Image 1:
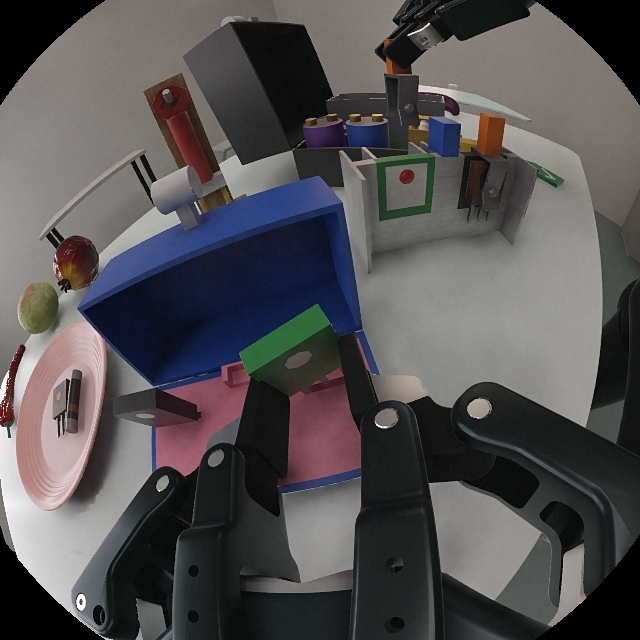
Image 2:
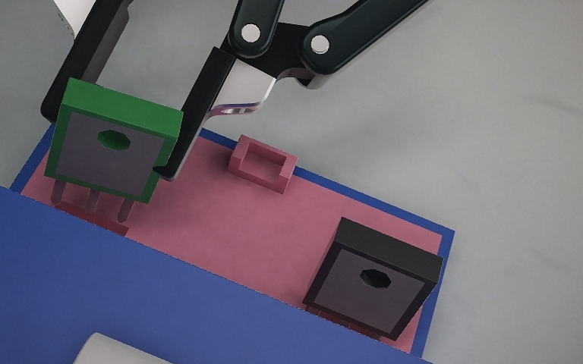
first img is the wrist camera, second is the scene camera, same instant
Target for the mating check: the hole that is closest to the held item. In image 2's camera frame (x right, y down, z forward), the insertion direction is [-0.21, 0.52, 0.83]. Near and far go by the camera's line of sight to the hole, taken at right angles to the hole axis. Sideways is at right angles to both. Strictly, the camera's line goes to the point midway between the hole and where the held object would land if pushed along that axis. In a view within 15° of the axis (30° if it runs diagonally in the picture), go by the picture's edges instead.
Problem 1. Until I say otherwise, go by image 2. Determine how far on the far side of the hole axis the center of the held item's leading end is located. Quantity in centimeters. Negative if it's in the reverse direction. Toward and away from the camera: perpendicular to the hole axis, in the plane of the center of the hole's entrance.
+0.01
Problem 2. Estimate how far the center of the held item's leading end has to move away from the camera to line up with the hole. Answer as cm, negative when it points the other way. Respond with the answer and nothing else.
-0.01
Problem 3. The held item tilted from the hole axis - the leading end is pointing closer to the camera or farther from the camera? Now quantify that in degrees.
1° closer
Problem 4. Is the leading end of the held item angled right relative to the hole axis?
No
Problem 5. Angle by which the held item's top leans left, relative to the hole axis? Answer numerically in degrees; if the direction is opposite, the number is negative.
-9
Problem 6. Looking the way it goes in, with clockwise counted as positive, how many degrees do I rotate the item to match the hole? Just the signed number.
+13
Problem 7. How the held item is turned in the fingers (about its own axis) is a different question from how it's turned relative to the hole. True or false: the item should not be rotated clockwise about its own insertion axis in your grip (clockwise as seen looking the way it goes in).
False
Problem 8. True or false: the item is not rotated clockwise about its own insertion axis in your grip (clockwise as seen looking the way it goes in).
True
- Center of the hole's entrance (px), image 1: (327, 384)
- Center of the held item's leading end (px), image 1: (327, 382)
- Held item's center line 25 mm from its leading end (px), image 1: (311, 367)
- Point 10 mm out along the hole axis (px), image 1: (324, 376)
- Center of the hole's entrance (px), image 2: (88, 217)
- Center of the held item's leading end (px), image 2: (87, 212)
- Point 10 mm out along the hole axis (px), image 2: (89, 201)
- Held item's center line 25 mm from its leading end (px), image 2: (103, 168)
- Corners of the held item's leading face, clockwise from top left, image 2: (52, 200), (123, 219), (122, 224), (51, 205)
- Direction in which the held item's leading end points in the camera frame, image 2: [-0.36, 0.52, 0.77]
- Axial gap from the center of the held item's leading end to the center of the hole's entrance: 0.28 cm
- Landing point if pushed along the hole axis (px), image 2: (87, 217)
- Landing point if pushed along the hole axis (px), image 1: (328, 384)
